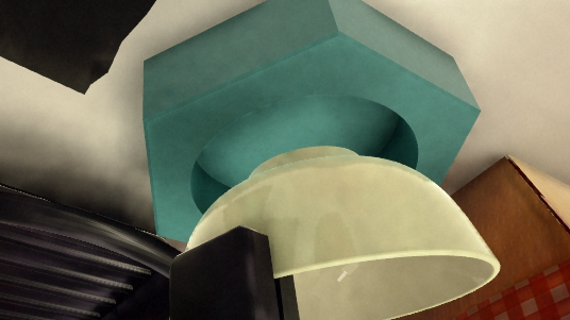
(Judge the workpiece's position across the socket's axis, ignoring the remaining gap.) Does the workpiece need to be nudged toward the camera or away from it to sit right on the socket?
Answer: Away from it
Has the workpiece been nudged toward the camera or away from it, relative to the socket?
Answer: Toward it
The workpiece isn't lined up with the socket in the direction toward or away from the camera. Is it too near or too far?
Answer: Too near
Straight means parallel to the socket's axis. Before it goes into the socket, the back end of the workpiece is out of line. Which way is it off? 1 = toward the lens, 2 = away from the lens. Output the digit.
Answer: 2
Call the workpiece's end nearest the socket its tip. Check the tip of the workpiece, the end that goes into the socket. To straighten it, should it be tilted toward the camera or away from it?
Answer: Away from it
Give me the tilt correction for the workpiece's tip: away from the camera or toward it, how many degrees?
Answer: Away from the camera, 13.6°
